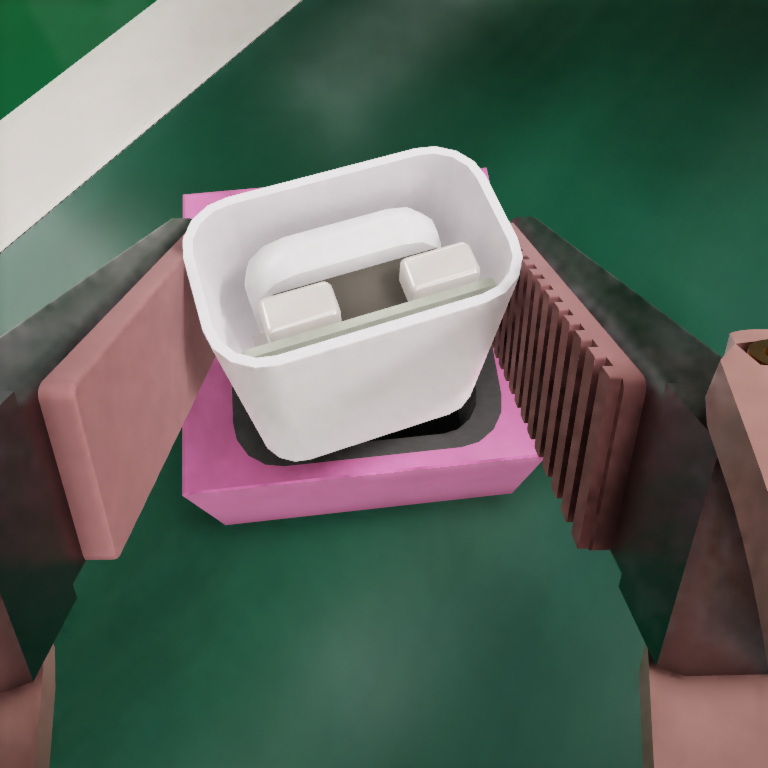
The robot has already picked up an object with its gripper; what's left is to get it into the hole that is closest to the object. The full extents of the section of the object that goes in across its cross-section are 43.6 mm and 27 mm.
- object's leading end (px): [359, 380]
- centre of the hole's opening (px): [364, 375]
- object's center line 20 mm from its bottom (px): [356, 334]
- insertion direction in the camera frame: [0.00, 0.36, 0.93]
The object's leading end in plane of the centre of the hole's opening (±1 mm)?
no
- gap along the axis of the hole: 5.8 mm
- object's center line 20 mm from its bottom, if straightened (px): [355, 337]
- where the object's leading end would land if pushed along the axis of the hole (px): [360, 390]
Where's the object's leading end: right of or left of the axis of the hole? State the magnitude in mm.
1.2 mm left
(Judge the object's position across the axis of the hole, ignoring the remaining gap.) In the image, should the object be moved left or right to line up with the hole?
Right
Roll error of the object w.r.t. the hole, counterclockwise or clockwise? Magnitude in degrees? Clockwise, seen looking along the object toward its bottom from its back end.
13° counterclockwise
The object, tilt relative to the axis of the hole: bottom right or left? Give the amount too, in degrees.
1° left
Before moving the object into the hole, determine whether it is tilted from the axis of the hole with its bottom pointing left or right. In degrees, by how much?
1° left
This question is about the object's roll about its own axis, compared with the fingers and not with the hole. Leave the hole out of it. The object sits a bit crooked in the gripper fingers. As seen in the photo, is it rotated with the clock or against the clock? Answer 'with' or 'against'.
against
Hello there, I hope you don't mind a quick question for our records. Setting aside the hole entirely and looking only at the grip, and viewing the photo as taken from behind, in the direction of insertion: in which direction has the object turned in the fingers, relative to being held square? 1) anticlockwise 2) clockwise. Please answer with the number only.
1
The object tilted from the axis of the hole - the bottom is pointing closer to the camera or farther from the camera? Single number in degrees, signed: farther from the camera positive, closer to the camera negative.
-2
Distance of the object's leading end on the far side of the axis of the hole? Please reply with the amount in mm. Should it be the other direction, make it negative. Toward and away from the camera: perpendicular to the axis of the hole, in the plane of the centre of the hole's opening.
-3.4
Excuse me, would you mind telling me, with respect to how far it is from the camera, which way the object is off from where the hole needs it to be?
Too near the camera
